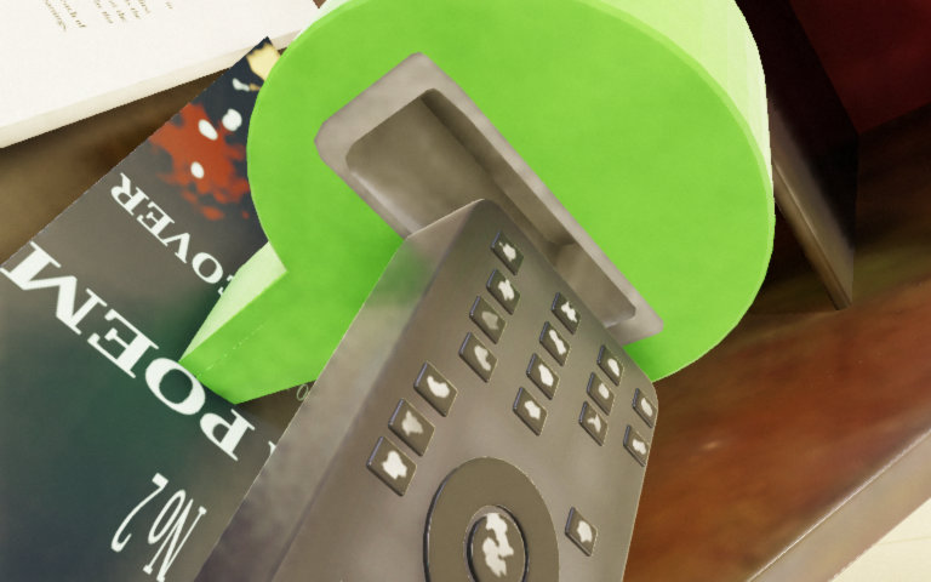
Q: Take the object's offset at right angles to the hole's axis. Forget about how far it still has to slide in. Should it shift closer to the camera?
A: Yes
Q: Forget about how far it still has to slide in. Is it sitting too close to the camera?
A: No
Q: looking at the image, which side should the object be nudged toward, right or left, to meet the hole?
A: left
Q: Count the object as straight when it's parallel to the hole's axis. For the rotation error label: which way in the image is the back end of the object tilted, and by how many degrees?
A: Left, 5.8°
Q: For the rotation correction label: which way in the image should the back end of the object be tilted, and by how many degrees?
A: Right, 5.8°
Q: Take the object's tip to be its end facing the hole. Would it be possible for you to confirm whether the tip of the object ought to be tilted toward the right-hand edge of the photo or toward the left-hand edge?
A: It ought to be tilted toward the left-hand edge.
